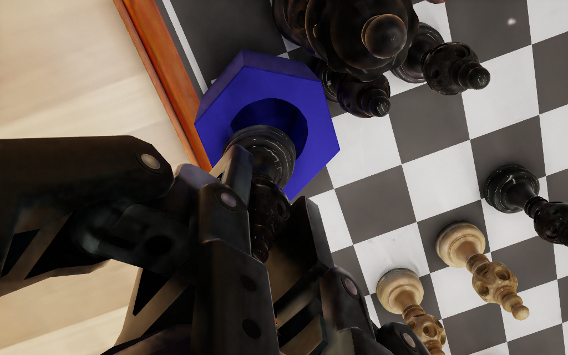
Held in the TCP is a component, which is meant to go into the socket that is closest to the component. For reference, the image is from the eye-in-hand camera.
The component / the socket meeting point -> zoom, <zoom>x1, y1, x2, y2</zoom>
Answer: <zoom>160, 10, 410, 260</zoom>
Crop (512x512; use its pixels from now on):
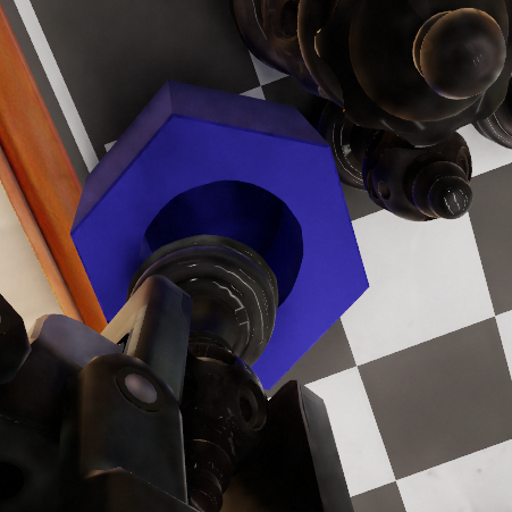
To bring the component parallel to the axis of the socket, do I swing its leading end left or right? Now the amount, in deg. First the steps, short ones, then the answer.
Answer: Leading end at (204, 306)
50 mm back along its center line: (198, 433)
If it were straight, that would be at (222, 429)
The difference has a component of 24.3 px left
At about 6.89 px/mm, that's 24.3 / 6.89 = 3.5 mm
Its rear end leans asin(3.5 / 50) = 4° that way, so its leading end points right
=> Left, 4°
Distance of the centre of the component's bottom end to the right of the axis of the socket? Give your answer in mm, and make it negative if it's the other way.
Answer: -5.4
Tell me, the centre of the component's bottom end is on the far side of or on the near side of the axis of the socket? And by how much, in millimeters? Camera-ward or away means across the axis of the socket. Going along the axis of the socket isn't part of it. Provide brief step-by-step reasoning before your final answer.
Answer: Leading end at (204, 306), socket at (224, 262)
Gap along the axis ≈ 4.6 mm
Pushed straight in, it lands at (203, 298)
Its miss has a component of 31.6 px to the far side
Scale that way ≈ 4.75 px/mm
Offset = 31.6 / 4.75 = 6.7 mm
=> Far side, 6.7 mm
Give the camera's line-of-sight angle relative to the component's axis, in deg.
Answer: 22°
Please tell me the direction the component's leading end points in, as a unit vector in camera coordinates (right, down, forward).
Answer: [-0.03, -0.41, 0.91]
